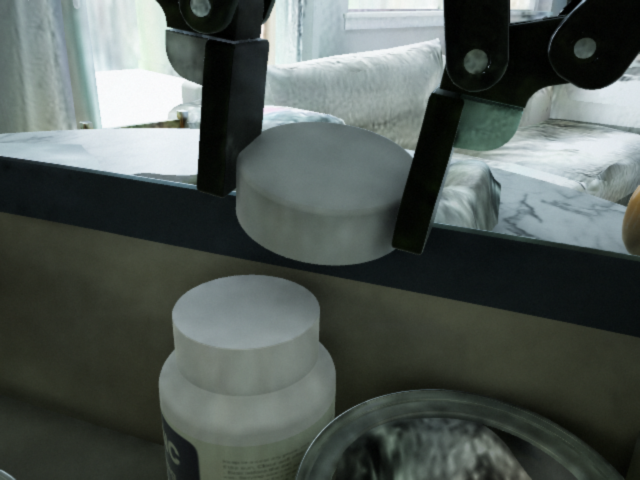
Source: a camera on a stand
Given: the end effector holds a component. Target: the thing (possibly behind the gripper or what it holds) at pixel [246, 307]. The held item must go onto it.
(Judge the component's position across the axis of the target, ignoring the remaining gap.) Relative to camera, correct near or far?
Near

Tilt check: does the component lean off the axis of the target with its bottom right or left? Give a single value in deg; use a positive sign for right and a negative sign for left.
-4

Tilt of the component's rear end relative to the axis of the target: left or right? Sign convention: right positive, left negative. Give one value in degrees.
4

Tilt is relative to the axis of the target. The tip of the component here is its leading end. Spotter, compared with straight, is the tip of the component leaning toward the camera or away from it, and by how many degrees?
Away from the camera, 13°

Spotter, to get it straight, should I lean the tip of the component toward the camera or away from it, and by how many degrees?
Toward the camera, 13°
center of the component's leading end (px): (323, 211)
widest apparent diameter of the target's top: 148 px
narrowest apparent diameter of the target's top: 75 px
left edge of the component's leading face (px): (235, 206)
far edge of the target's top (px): (250, 274)
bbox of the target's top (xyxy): [171, 274, 319, 348]
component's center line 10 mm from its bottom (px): (327, 179)
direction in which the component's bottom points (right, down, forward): [-0.10, 0.80, 0.60]
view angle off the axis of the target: 60°
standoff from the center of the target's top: 27.5 mm
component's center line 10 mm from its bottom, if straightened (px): (324, 175)
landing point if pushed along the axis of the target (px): (321, 299)
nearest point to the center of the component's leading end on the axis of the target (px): (243, 216)
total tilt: 14°
